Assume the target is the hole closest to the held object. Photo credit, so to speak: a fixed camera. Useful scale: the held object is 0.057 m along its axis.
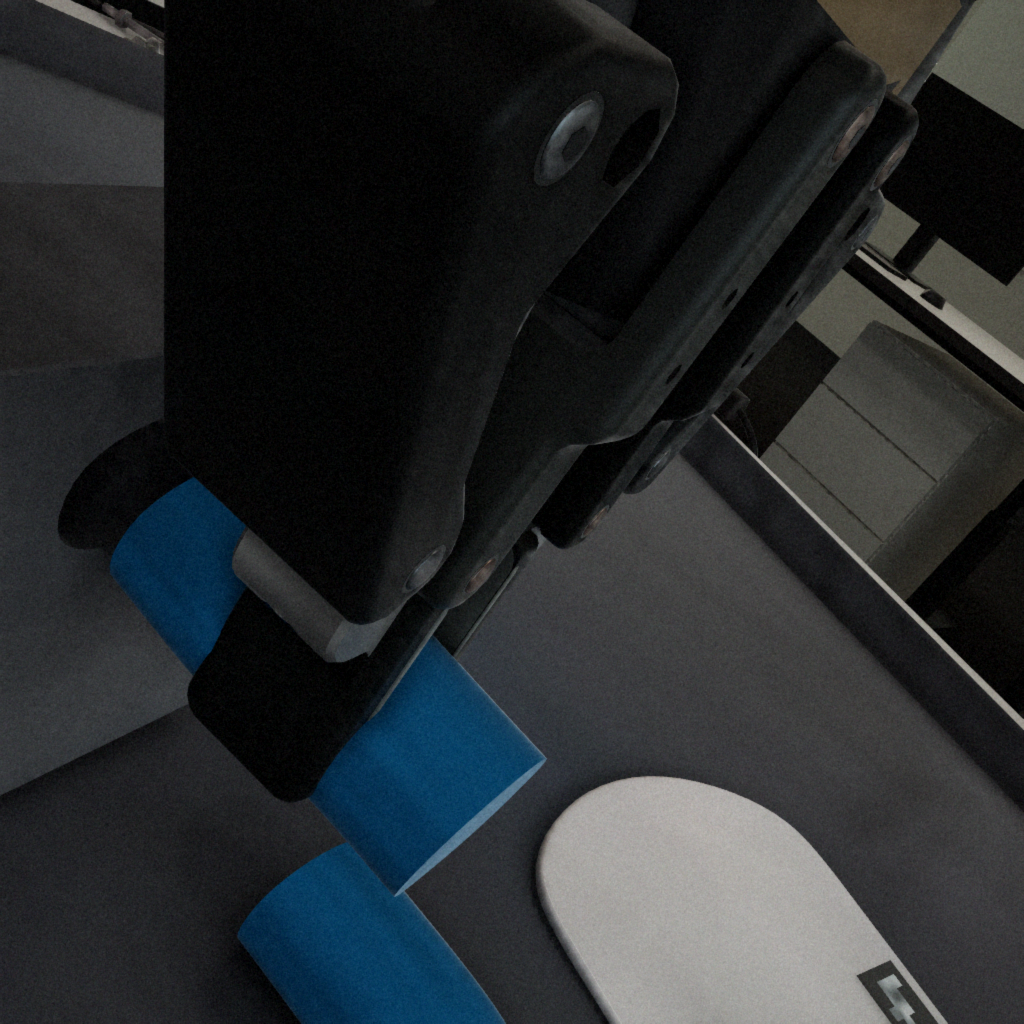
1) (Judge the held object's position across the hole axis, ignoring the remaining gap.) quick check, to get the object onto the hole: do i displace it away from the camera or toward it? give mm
toward the camera, 2.9 mm
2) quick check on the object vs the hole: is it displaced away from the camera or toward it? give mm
away from the camera, 2.9 mm
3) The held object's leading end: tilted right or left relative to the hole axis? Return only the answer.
right
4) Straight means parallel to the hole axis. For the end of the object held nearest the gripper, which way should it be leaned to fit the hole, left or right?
right
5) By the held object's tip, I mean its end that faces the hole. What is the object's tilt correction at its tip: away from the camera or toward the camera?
The tip needs 2.8° away from the camera.
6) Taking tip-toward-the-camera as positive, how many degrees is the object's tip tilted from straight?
2.8 degrees
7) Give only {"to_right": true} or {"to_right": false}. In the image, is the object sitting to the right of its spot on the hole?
{"to_right": true}
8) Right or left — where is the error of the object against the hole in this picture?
Right
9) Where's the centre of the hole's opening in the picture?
x=155, y=479
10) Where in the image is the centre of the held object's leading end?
x=203, y=519
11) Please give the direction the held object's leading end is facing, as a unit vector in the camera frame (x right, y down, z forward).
[-0.67, -0.71, 0.22]
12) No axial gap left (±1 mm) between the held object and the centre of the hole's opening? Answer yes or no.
no
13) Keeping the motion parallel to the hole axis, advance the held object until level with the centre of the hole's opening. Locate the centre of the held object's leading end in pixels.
x=166, y=482
